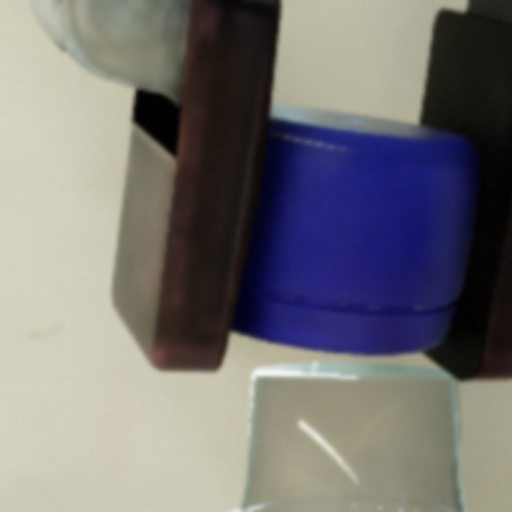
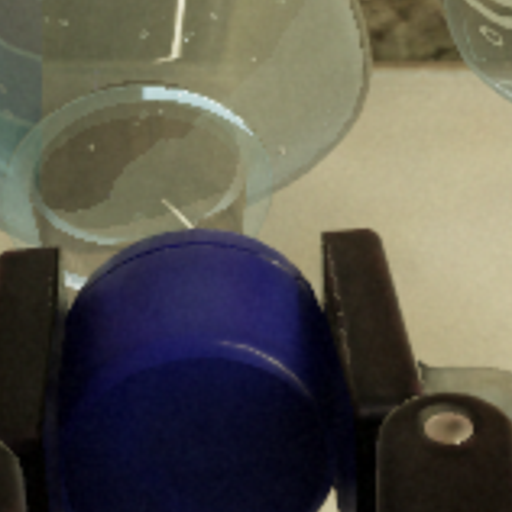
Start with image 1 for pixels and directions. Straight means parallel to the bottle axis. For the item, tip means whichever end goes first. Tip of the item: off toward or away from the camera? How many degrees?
Away, 8°
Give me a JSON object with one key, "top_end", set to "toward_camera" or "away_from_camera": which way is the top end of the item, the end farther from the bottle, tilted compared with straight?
{"top_end": "toward_camera"}
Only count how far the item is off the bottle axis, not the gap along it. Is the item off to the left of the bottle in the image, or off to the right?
It's off to the left.
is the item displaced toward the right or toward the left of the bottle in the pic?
toward the left
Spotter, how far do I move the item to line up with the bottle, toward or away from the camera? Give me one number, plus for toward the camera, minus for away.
-1.9 mm
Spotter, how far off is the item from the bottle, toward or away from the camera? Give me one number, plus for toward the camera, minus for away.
+1.9 mm
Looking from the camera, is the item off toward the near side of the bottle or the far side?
Near side
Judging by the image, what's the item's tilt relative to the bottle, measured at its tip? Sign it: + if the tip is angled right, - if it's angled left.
-7°
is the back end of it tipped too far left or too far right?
right
